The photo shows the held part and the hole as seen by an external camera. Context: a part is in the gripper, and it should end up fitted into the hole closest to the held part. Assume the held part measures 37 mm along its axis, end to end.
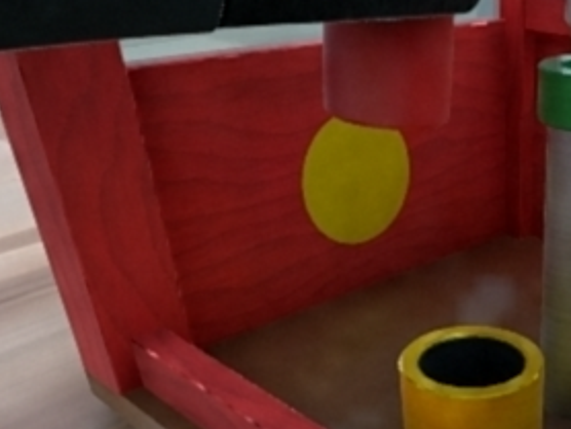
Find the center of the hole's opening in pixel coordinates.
[472, 358]

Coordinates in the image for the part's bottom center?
[387, 118]

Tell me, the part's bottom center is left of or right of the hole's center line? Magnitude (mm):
9 mm left

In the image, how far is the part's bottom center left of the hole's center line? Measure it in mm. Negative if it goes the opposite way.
+9

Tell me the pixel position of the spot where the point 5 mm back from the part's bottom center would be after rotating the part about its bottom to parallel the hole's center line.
[384, 71]

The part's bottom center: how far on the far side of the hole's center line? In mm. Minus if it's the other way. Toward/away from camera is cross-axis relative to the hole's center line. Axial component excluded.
-1

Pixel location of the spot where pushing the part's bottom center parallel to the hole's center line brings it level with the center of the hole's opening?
[405, 363]

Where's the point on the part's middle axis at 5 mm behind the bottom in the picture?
[388, 71]

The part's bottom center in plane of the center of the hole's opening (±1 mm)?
No

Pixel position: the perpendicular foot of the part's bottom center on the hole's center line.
[466, 116]

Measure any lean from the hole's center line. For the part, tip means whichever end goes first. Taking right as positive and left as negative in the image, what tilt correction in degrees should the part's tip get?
5°

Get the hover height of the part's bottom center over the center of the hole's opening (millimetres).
32
